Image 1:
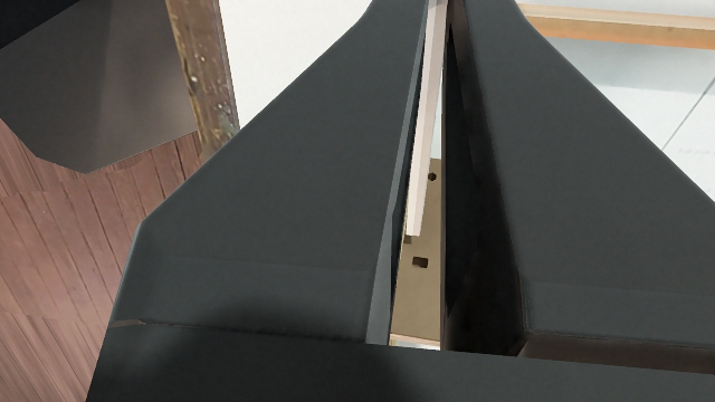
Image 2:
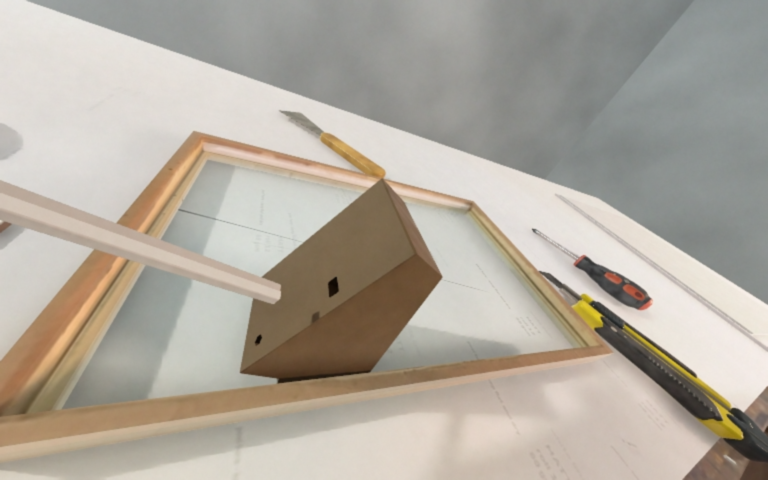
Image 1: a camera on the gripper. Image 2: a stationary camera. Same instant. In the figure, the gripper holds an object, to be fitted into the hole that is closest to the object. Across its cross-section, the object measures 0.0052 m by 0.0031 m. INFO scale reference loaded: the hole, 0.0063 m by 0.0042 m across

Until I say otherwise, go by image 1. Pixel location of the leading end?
x=413, y=231

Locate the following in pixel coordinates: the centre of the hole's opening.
x=420, y=262

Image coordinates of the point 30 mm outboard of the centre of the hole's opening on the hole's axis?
x=424, y=240

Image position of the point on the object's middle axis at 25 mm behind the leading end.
x=416, y=205

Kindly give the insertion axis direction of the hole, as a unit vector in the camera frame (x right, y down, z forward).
[0.05, 0.36, 0.93]

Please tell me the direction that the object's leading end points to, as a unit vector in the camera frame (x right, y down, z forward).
[0.05, 0.41, 0.91]

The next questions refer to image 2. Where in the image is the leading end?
x=277, y=294

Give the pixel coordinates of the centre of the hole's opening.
x=333, y=286

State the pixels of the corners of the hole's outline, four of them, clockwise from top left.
x=327, y=282, x=337, y=275, x=338, y=291, x=329, y=298

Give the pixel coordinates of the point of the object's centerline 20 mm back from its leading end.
x=197, y=267

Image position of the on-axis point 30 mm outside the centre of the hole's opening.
x=243, y=241

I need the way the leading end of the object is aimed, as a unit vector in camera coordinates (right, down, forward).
[0.63, 0.45, 0.64]

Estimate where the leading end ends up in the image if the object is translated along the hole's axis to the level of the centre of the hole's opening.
x=317, y=310

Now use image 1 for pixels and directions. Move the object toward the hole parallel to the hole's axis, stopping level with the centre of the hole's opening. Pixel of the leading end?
x=411, y=242

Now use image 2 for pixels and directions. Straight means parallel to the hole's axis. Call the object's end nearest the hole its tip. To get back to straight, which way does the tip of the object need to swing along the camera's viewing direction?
Away from the camera

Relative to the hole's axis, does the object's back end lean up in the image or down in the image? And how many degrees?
Down, 3 degrees

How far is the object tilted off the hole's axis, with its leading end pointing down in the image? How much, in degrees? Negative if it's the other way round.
-3

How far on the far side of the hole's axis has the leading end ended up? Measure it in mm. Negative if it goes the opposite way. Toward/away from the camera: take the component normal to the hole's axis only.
2.1

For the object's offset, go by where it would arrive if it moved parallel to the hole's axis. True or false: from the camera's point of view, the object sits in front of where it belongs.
False

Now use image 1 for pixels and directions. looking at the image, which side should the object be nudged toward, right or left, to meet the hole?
right

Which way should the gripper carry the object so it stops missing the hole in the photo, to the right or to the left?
It should carry it to the right.
